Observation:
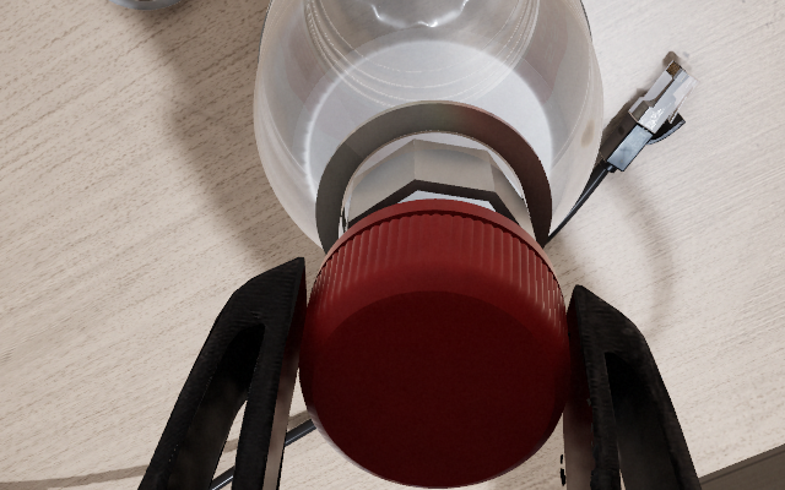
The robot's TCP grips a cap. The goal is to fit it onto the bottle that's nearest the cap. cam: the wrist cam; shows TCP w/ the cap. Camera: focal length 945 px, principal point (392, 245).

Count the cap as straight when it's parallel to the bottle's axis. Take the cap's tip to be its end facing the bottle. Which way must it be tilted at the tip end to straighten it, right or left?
left
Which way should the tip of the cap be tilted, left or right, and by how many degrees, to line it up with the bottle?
Left, 3.1 degrees
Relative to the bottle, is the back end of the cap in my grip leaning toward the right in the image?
No
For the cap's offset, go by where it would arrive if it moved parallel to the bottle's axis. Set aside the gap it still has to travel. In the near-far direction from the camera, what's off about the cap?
It's too far from the camera.
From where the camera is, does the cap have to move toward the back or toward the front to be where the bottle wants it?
front
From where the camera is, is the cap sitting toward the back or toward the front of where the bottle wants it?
back
